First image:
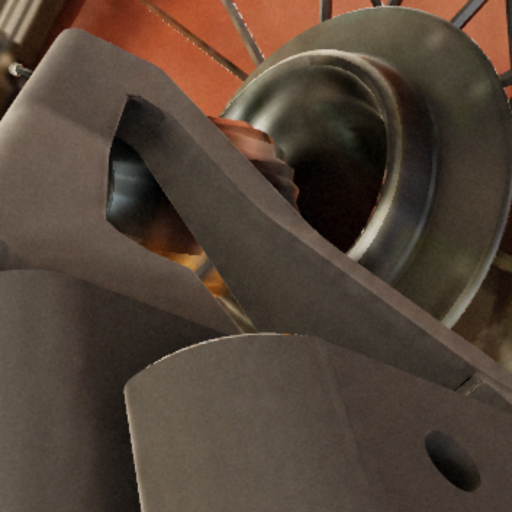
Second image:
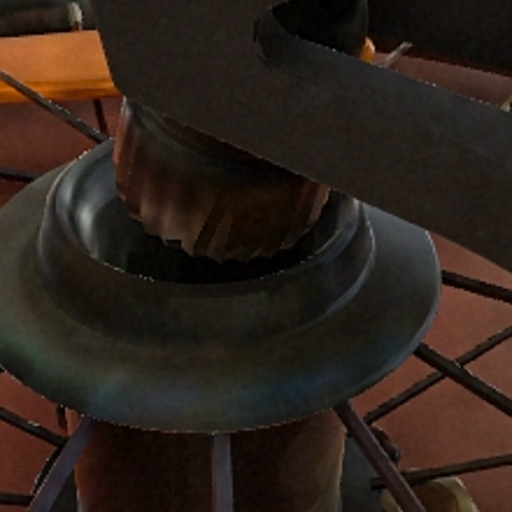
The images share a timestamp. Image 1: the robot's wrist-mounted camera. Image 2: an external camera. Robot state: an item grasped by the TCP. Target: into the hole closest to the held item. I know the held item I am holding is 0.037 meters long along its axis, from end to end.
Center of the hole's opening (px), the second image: (205, 192)
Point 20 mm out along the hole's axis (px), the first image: (178, 123)
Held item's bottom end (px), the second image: (216, 194)
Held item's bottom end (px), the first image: (239, 210)
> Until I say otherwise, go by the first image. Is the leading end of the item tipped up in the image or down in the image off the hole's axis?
Up
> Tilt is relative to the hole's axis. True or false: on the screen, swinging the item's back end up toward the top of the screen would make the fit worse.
False
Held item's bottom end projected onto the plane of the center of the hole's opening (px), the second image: (216, 223)
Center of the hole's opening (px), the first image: (282, 175)
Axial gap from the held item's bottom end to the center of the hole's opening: 4 mm
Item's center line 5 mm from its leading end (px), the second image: (224, 161)
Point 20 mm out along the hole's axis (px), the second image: (203, 38)
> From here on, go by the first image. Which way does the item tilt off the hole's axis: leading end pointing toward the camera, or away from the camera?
Away
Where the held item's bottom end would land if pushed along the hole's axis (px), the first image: (259, 219)
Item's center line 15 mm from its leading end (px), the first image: (159, 200)
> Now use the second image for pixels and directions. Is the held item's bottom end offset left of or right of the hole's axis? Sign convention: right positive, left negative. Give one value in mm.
1
